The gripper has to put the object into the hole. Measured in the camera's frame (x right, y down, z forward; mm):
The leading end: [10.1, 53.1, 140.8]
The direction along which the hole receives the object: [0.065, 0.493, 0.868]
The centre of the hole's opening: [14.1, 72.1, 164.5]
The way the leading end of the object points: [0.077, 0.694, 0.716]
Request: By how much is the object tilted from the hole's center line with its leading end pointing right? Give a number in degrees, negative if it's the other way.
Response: 1

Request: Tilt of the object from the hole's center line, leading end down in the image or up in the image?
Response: down

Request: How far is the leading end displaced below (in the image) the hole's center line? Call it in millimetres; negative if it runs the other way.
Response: -4.8

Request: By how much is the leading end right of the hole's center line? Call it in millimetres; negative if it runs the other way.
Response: -2.0
